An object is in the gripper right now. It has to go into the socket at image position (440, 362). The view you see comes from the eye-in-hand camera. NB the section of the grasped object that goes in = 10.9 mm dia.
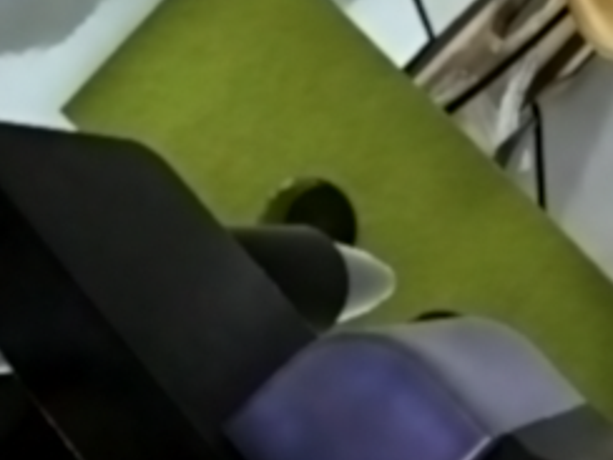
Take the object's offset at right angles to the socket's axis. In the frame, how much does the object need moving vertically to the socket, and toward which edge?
10.3 mm, toward the bottom edge
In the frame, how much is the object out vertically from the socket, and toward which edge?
10.3 mm, toward the top edge
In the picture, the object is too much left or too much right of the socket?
Too much left
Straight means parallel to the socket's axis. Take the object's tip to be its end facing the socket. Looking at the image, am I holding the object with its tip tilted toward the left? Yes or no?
No
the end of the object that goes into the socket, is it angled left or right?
right
